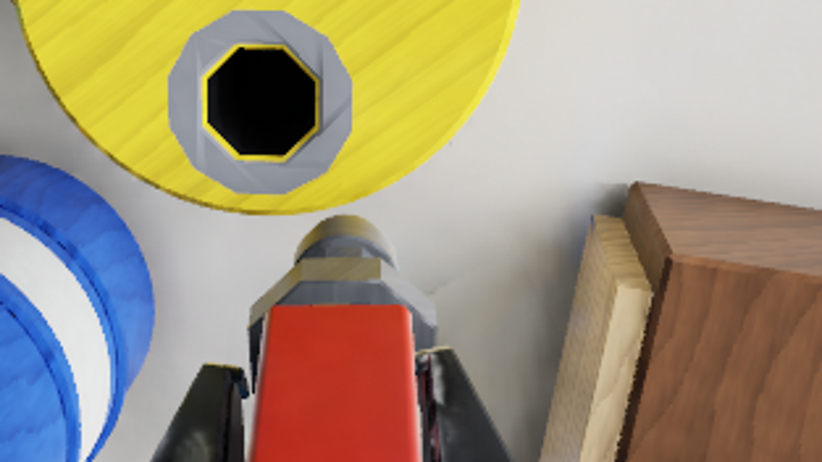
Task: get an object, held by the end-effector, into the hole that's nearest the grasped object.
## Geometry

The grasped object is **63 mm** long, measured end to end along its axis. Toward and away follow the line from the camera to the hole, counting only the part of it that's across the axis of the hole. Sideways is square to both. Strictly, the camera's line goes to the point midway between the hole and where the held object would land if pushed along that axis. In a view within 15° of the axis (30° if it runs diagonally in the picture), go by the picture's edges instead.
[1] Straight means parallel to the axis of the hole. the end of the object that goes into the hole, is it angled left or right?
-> left
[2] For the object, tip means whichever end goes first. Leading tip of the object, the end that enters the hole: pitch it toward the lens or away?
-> Away
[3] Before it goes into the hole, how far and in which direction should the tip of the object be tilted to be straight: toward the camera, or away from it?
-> 8° away from the camera
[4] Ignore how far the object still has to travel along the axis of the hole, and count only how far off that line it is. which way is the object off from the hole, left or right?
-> right
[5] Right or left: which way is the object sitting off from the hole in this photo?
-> right
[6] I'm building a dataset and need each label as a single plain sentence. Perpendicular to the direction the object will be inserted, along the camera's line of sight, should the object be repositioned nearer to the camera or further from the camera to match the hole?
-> It should be repositioned nearer to the camera.
